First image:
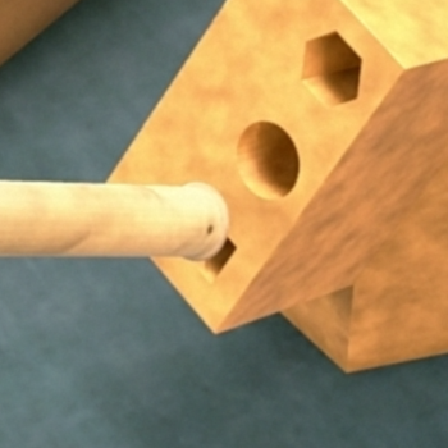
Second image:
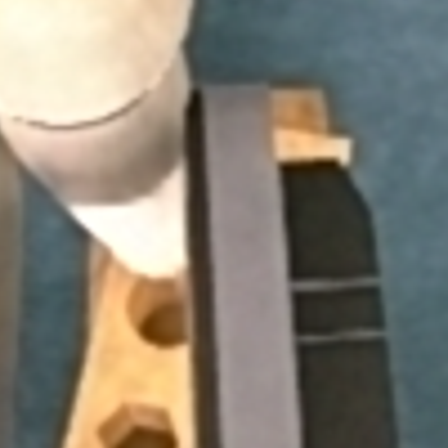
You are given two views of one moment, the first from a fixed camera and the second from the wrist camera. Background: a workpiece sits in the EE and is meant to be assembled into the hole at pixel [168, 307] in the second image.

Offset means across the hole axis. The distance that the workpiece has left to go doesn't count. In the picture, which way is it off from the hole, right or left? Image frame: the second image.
left

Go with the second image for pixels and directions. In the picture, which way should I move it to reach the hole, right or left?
right

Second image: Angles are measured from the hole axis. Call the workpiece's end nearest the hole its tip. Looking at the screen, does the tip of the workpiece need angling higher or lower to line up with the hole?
Lower

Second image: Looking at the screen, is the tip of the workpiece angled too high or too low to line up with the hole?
Too high

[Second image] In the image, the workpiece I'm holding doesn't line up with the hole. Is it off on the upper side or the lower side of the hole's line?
upper

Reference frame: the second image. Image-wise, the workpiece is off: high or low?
High

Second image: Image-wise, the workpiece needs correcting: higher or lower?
Lower
